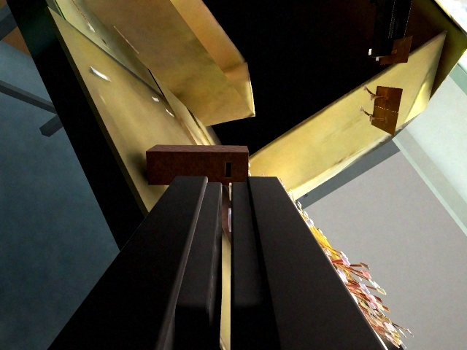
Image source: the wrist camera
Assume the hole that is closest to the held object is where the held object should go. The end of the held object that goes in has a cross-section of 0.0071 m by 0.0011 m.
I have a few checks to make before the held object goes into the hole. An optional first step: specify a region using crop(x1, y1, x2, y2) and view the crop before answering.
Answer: crop(170, 140, 270, 240)
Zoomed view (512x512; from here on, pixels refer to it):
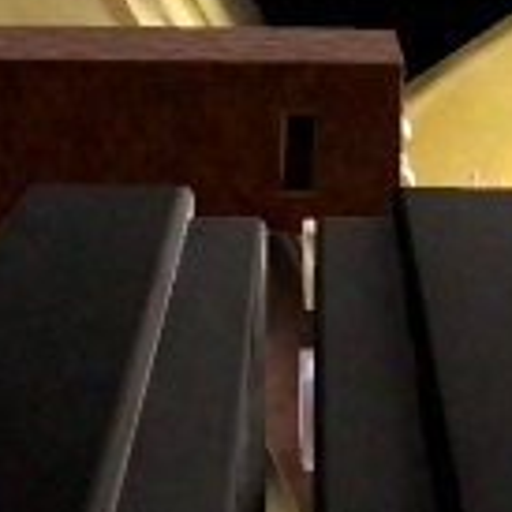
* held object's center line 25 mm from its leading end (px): (312,344)
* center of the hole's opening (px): (297,152)

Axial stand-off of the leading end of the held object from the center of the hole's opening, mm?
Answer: Hard to tell from nearly end-on: about 42 to 63 mm. A side view would help.
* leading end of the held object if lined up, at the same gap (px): (289,270)
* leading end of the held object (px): (309,253)
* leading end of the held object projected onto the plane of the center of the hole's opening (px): (312,139)
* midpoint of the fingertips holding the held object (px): (289,508)
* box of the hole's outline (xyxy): [281, 114, 312, 190]
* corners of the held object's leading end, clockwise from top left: (304,218), (314,218), (314,287), (304,287)

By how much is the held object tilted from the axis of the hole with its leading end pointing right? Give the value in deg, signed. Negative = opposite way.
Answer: -1

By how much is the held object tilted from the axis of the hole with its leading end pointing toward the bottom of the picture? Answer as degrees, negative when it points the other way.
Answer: 0

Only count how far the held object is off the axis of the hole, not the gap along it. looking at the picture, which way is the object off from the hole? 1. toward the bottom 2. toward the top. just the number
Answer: 2

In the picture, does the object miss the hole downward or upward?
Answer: It misses upward in the picture.
